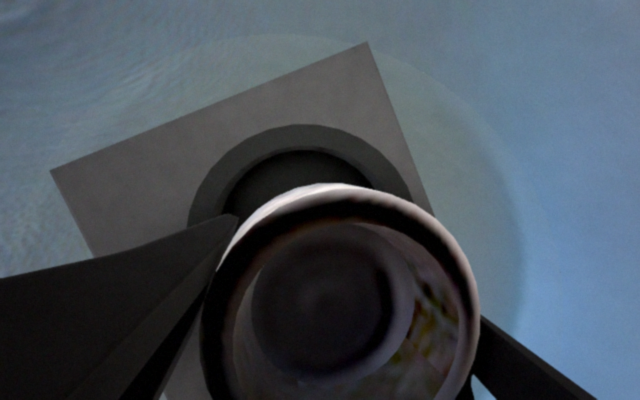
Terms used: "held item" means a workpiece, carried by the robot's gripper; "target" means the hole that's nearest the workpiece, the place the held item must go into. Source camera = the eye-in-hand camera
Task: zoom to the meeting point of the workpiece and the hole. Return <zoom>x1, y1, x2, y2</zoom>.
<zoom>140, 20, 510, 390</zoom>
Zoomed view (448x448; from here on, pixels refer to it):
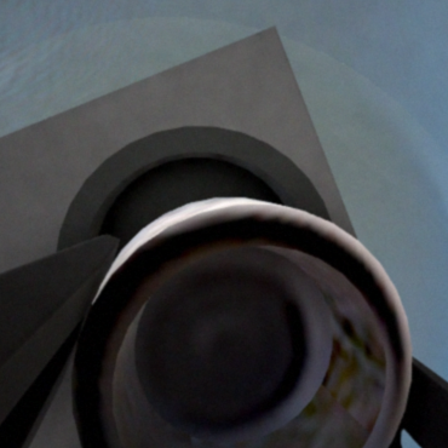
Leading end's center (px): (230, 330)
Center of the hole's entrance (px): (201, 269)
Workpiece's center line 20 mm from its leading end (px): (253, 378)
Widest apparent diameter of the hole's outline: 234 px
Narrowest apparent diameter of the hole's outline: 227 px
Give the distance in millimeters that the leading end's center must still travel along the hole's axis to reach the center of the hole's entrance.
Hard to tell when looking along the axis: probably 12 to 23 mm. A side view would help.
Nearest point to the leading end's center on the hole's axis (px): (203, 284)
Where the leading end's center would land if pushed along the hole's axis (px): (223, 309)
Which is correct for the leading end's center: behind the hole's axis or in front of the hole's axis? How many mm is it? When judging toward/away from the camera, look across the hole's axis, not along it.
Behind, 11 mm
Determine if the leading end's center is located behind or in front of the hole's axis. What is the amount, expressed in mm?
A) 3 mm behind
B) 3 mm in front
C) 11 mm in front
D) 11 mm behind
D
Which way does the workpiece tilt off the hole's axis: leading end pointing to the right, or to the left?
Left
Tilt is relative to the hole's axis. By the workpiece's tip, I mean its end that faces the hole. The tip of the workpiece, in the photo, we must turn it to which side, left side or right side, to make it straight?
right
